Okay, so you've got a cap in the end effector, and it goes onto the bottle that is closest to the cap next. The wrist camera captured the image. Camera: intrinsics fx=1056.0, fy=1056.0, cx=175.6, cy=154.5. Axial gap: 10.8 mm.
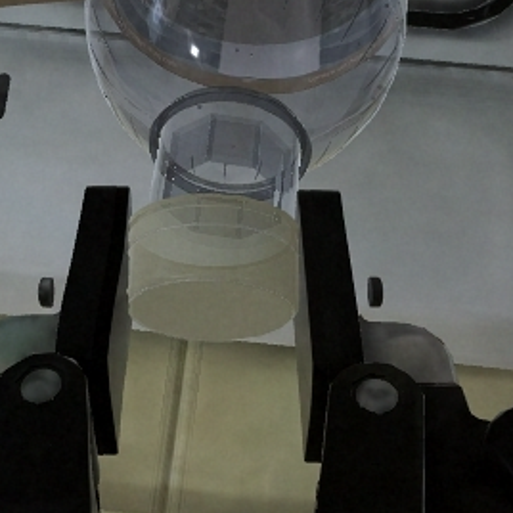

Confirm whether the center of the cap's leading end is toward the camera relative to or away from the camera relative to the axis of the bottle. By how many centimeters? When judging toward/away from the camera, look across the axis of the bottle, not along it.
0.43 cm toward

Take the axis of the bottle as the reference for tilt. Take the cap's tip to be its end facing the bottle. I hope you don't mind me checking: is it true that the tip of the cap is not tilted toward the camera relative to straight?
No

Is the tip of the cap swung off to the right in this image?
No.

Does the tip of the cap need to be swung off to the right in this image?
Yes.

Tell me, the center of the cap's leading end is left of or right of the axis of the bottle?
left

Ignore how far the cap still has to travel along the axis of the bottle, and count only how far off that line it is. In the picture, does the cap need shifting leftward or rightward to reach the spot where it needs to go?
It needs shifting rightward.
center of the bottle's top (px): (223, 199)
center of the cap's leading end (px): (212, 234)
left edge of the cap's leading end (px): (125, 230)
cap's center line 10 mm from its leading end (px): (211, 293)
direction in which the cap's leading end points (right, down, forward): [0.04, -0.87, 0.50]
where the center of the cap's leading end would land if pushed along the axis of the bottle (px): (218, 182)
